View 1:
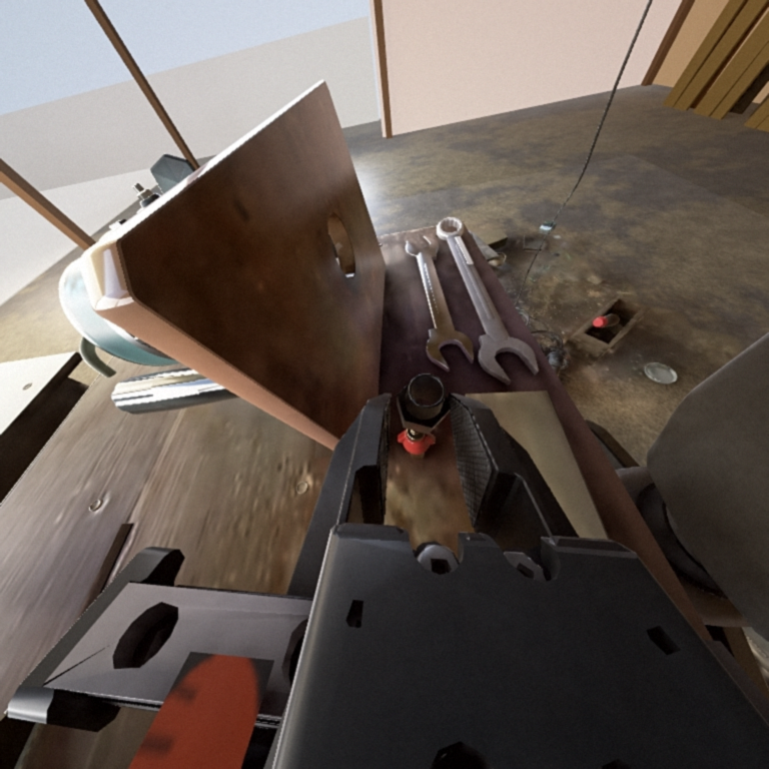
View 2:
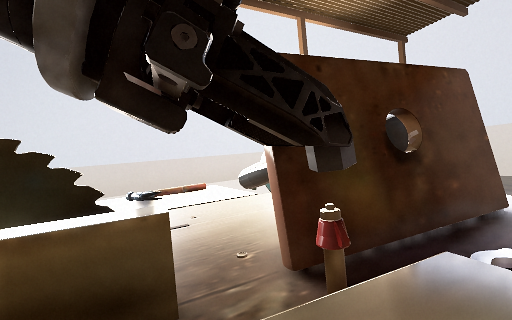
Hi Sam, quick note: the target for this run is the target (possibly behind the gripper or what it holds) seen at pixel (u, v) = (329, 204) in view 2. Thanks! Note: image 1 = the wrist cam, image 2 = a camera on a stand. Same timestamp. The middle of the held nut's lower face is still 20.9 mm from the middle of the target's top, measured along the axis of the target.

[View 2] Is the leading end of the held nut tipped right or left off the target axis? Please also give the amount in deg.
right, 5 degrees
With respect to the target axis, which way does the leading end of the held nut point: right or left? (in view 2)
right
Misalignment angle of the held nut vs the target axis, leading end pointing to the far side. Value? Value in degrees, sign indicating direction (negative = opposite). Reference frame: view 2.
10
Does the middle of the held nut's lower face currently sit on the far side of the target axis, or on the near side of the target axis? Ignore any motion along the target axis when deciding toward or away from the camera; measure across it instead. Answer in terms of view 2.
near side
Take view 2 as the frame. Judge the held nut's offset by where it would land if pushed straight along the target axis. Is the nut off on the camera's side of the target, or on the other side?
the camera's side
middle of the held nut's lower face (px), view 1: (420, 410)
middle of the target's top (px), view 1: (415, 428)
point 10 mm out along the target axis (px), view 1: (414, 422)
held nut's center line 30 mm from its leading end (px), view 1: (427, 390)
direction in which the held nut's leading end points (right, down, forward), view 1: [0.06, 0.38, 0.92]
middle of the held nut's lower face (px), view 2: (332, 166)
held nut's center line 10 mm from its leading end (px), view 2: (329, 148)
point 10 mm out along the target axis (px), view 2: (327, 186)
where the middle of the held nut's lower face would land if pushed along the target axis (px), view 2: (335, 204)
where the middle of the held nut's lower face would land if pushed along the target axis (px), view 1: (420, 426)
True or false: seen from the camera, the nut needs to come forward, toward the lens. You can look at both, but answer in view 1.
True
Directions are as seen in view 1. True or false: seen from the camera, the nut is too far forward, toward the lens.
False
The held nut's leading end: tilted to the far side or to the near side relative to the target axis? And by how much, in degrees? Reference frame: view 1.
far side, 10 degrees
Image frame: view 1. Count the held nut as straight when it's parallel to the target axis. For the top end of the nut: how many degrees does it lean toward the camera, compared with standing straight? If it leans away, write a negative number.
+10°
